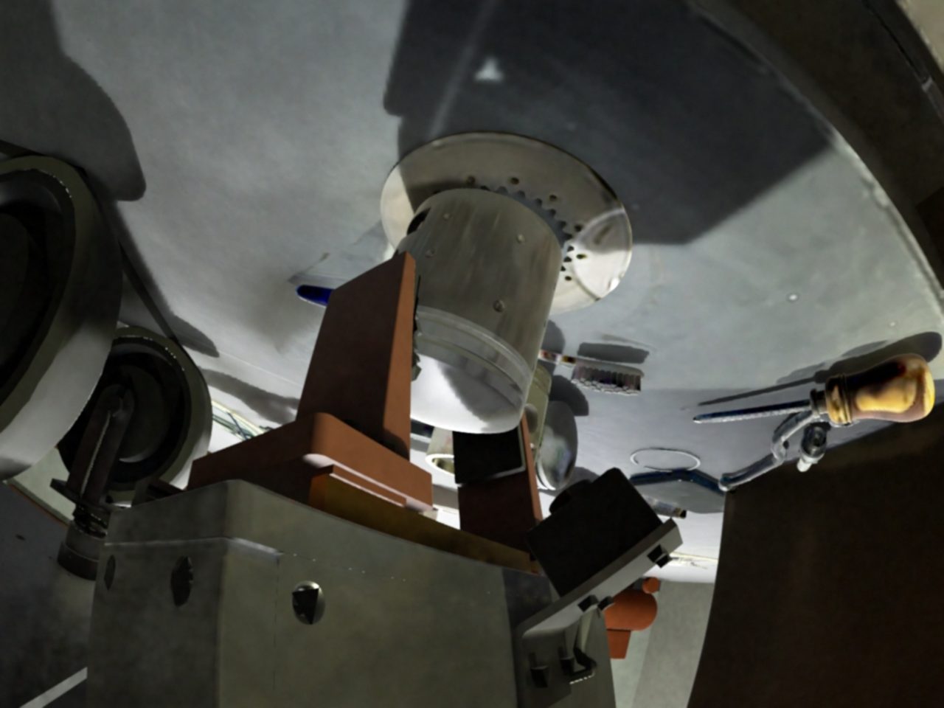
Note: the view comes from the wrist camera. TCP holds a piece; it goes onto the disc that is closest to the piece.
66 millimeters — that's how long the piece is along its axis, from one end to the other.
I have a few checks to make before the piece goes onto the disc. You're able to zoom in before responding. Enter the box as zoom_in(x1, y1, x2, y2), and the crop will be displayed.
zoom_in(310, 10, 790, 490)
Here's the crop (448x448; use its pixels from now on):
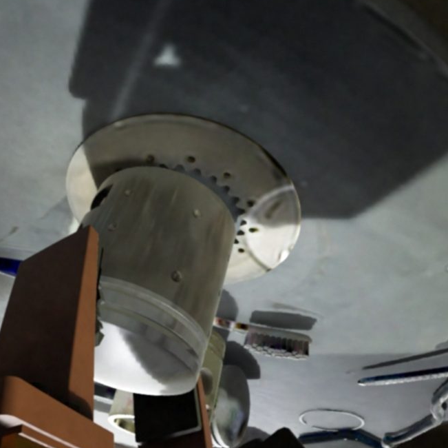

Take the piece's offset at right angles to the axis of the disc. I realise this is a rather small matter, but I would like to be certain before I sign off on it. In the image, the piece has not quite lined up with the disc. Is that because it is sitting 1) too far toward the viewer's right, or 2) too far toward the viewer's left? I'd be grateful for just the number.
2

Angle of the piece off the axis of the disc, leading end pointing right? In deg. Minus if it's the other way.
3

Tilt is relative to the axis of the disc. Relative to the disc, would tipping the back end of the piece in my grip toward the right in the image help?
Yes

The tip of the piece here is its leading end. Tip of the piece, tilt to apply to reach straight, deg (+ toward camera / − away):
-2°

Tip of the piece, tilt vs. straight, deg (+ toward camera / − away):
2°

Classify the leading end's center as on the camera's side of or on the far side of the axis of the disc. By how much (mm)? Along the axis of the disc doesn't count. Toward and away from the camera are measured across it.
1.2 mm to the camera's side

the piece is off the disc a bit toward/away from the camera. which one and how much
toward, 1.2 mm
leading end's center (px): [163, 222]
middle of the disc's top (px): [178, 216]
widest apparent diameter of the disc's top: 240 px
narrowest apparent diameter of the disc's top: 164 px
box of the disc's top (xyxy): [66, 114, 300, 285]
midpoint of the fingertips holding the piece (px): [119, 312]
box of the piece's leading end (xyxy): [96, 166, 235, 266]
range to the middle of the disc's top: 16.4 cm
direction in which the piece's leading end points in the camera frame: [0.30, -0.85, 0.42]
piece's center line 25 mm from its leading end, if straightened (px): [148, 272]
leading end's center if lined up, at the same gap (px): [175, 227]
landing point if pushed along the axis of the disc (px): [167, 211]
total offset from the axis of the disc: 5.3 mm
